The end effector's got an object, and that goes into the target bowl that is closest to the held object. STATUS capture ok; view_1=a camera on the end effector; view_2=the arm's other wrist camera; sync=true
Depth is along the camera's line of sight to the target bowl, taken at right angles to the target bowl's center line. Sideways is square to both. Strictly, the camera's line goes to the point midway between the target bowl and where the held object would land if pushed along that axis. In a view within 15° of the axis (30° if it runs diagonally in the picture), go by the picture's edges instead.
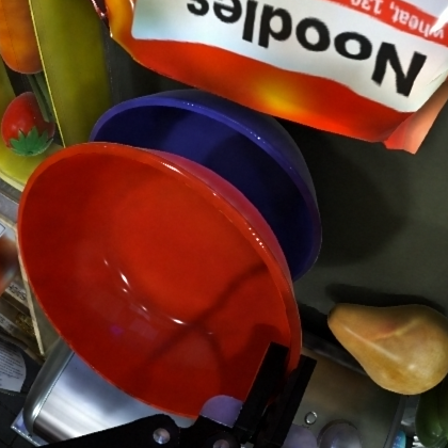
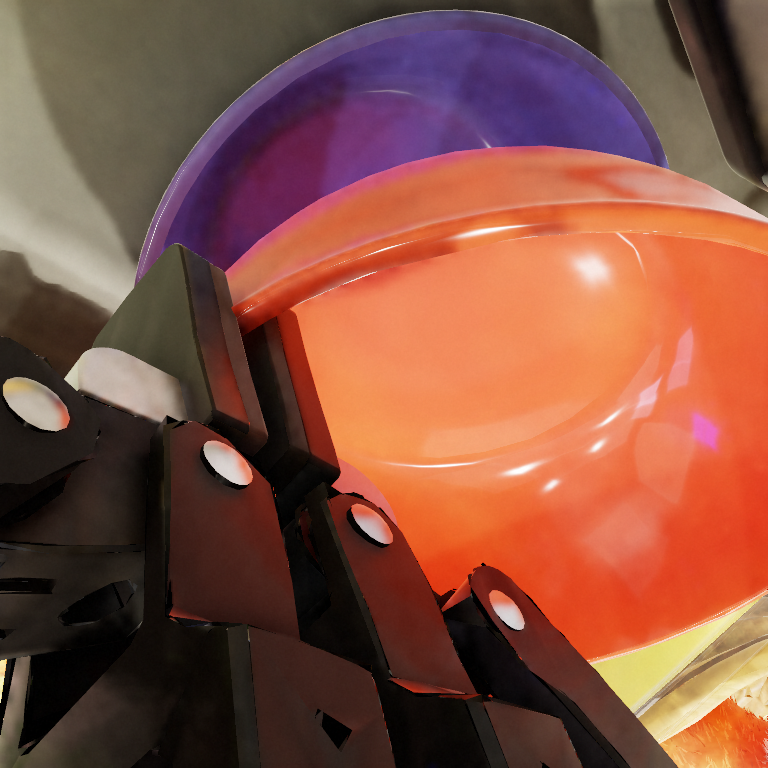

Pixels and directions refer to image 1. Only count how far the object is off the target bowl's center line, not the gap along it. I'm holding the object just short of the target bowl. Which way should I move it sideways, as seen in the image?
Left.
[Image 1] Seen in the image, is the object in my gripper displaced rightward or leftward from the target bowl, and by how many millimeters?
Rightward, 8.0 mm
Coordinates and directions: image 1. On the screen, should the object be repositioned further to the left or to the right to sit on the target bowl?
It should be repositioned further to the left.
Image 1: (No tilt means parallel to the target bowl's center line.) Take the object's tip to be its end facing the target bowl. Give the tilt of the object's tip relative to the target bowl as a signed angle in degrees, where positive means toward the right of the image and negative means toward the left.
+9°
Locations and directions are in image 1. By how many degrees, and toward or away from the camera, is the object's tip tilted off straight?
20 degrees, away from the camera.
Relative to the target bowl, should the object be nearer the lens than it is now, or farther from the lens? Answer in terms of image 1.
Nearer
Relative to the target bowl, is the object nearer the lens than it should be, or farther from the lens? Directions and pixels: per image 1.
Farther
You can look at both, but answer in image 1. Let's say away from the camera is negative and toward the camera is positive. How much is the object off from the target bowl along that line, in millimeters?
-1.3 mm
